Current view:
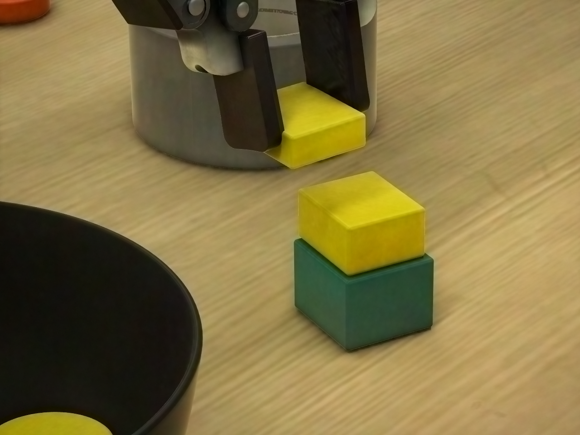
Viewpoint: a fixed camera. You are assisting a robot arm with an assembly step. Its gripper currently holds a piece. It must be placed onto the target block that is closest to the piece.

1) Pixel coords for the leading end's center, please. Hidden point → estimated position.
(298, 140)
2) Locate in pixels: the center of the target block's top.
(361, 198)
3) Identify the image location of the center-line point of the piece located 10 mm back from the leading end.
(298, 111)
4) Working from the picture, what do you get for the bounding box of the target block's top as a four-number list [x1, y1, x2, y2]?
[296, 169, 427, 228]
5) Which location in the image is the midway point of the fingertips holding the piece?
(299, 131)
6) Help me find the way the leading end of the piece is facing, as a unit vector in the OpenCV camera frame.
[0.02, 0.89, 0.45]
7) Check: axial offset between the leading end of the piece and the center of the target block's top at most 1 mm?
no
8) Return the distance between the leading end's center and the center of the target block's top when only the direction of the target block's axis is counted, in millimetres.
21.0 mm
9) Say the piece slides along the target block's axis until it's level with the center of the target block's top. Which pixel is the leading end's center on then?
(299, 202)
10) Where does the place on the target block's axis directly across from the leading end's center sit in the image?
(361, 136)
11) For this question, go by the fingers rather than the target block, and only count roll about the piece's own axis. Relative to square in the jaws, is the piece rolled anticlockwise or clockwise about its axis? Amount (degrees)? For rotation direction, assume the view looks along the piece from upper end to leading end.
clockwise, 5.8°
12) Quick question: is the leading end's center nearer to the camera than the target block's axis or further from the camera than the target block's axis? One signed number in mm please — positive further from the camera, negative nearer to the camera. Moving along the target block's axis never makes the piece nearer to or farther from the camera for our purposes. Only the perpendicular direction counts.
-2.9
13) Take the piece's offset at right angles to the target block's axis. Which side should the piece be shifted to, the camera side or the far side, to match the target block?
The far side, 2.9 mm.
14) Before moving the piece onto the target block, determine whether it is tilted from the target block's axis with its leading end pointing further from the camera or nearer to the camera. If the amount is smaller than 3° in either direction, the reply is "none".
none
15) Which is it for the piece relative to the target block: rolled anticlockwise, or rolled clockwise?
anticlockwise
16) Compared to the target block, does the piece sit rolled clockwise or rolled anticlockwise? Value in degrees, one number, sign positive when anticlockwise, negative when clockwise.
+6.8
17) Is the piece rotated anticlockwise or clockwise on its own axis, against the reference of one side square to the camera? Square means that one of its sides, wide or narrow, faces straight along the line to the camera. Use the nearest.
anticlockwise
